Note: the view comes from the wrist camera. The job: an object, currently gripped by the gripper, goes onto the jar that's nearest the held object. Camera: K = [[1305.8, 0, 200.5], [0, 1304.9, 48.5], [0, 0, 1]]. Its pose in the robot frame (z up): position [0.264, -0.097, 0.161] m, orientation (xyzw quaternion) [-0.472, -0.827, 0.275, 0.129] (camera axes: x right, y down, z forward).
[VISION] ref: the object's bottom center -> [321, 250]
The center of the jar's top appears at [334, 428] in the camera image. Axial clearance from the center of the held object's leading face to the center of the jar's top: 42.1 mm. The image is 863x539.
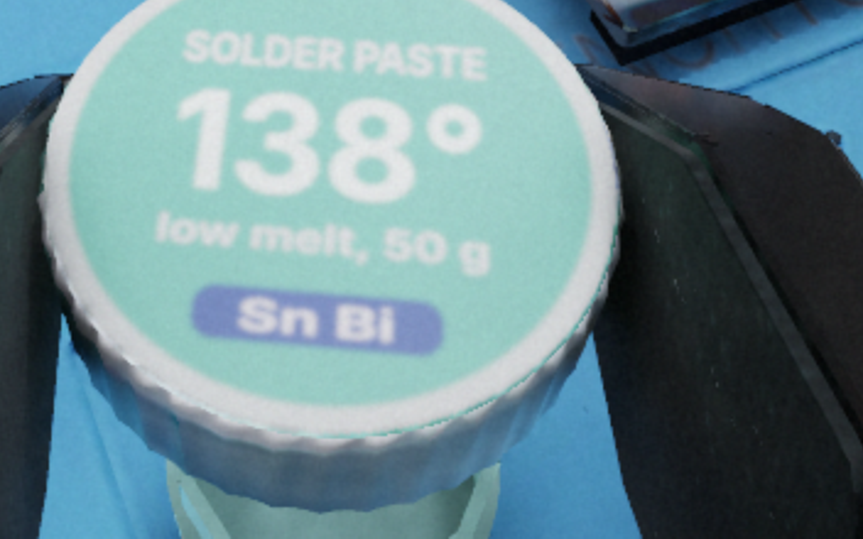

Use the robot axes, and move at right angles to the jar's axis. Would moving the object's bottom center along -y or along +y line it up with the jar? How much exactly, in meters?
+y, 0.001 m

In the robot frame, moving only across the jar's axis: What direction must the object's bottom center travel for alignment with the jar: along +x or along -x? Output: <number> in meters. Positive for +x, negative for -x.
-0.003

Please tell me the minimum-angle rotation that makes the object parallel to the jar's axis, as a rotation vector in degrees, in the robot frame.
[-1, 2, 0]

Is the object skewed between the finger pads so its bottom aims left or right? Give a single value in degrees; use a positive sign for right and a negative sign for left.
0

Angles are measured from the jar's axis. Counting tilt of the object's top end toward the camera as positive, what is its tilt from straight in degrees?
-2°

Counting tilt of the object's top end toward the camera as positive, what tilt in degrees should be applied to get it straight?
2°

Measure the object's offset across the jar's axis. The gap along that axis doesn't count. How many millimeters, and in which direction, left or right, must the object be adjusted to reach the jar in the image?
2 mm, right

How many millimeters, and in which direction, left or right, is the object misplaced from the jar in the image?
2 mm, left

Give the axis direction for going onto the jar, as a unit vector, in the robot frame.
[0.00, 0.00, -1.00]

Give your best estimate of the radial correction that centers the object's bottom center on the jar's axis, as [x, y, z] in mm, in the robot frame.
[-2.5, 1.5, 0.0]

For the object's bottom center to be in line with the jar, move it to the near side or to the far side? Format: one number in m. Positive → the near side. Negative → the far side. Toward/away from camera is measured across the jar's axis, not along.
-0.002

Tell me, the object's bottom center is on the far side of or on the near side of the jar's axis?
near side

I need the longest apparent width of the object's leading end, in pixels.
532 px

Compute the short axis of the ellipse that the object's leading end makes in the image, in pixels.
469 px

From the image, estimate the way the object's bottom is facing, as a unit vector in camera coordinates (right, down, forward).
[0.04, 0.61, 0.79]

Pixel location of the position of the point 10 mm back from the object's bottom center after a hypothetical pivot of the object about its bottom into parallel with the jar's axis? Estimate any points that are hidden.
[325, 181]

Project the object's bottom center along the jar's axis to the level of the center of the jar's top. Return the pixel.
[309, 443]
